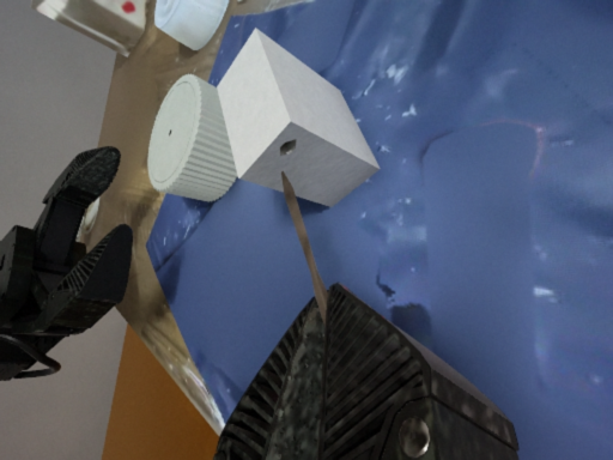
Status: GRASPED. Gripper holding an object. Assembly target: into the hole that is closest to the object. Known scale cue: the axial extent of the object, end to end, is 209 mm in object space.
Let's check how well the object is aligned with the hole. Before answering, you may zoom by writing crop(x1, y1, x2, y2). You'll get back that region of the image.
crop(190, 110, 310, 230)
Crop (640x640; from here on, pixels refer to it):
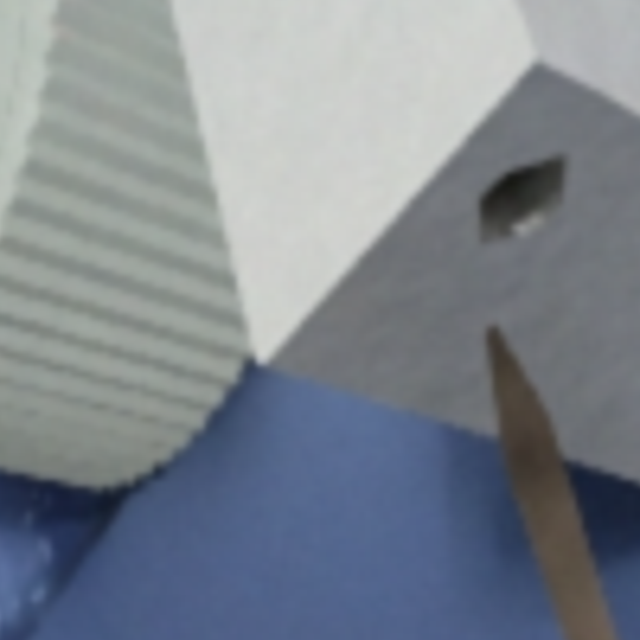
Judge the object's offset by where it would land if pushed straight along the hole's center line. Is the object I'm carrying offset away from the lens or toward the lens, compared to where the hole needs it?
It's offset away from the lens.
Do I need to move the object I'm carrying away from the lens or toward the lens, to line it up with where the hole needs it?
I need to move it toward the lens.
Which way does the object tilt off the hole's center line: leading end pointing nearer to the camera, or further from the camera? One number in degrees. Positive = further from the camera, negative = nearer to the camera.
1.0
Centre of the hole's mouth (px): (522,200)
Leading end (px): (491,329)
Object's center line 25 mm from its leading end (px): (584,616)
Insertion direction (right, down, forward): [-0.28, -0.84, 0.46]
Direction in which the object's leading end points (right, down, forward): [-0.28, -0.84, 0.47]
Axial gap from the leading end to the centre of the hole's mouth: 4.4 mm
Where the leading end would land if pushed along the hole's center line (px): (476,284)
